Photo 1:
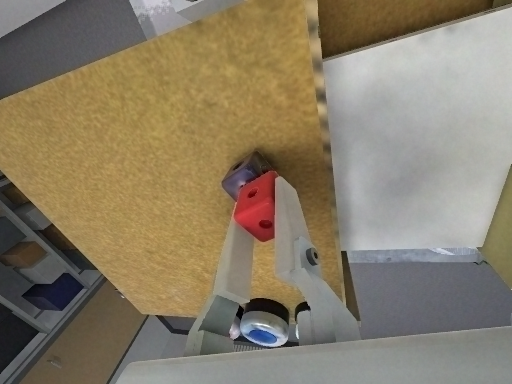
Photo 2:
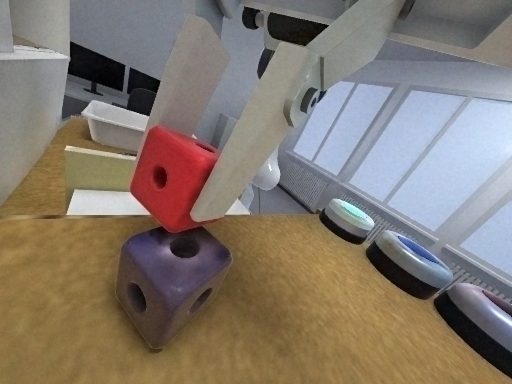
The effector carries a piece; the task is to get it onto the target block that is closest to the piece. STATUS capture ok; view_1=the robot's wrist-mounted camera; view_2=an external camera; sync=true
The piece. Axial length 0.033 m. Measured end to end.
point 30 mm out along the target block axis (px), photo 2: (206, 186)
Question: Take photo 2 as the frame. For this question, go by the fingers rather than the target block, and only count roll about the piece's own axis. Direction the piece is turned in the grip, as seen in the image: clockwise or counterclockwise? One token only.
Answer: clockwise
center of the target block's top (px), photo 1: (245, 190)
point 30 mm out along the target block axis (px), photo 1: (235, 214)
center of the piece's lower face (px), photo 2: (178, 208)
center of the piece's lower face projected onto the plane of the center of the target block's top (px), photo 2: (176, 216)
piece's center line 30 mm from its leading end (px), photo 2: (202, 154)
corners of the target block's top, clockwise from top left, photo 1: (218, 185), (247, 166), (273, 196), (244, 212)
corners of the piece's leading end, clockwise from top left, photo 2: (126, 192), (184, 191), (221, 222), (169, 237)
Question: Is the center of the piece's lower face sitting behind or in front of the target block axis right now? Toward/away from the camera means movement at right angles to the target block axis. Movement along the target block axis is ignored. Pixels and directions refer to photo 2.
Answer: behind
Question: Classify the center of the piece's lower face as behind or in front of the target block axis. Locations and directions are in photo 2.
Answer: behind
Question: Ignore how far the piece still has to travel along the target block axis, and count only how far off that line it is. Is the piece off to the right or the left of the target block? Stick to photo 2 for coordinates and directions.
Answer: It's off to the left.
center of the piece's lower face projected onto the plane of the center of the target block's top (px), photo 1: (269, 188)
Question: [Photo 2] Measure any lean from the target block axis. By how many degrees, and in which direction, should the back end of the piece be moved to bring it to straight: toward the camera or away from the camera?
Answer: 6°, toward the camera
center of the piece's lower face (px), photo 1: (269, 191)
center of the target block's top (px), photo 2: (185, 246)
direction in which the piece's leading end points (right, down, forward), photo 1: [0.11, -0.66, 0.75]
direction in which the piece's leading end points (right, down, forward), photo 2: [-0.47, 0.85, 0.24]
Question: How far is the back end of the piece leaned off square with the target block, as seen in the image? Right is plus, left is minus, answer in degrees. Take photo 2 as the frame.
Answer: 6°
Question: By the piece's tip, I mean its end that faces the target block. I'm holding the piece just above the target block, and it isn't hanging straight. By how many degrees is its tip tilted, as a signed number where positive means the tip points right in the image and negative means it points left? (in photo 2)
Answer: -6°
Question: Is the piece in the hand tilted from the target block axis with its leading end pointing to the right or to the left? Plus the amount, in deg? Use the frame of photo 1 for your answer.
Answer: left, 7 degrees
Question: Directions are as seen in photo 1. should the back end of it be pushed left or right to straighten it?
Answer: left
